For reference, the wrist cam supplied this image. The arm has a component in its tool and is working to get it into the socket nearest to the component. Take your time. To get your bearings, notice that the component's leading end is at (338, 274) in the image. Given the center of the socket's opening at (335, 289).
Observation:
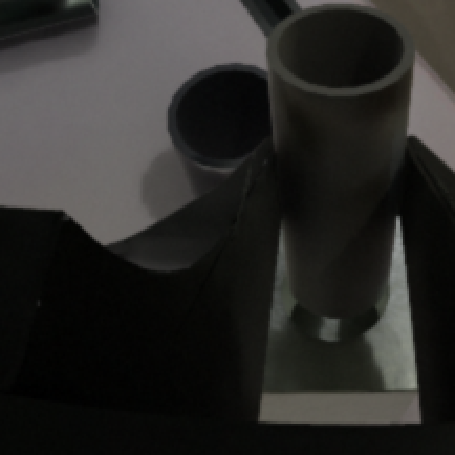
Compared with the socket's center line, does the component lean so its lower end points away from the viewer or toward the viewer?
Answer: toward
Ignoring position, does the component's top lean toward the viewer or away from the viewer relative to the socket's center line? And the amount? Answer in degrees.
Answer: away, 11°
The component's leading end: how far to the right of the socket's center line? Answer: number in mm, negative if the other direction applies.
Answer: 0.6
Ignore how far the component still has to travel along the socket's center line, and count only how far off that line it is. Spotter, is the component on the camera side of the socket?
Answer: No
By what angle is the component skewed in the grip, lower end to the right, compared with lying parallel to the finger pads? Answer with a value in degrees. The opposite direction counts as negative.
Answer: 0
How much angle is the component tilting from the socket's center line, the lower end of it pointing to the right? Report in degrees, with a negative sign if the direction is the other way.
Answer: 0
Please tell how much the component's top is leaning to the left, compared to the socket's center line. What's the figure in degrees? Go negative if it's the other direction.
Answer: 0
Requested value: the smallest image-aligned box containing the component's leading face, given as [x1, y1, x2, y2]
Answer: [287, 233, 388, 318]
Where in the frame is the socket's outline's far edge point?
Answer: (336, 240)
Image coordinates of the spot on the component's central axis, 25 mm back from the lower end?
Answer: (339, 217)
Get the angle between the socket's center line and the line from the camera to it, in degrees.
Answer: 20°
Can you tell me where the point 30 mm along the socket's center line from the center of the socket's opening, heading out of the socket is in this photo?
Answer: (336, 246)
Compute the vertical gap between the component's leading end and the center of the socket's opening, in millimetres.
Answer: 7.5 mm
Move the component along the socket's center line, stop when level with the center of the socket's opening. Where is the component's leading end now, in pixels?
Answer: (337, 284)
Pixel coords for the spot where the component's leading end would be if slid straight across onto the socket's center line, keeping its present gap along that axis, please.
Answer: (335, 279)
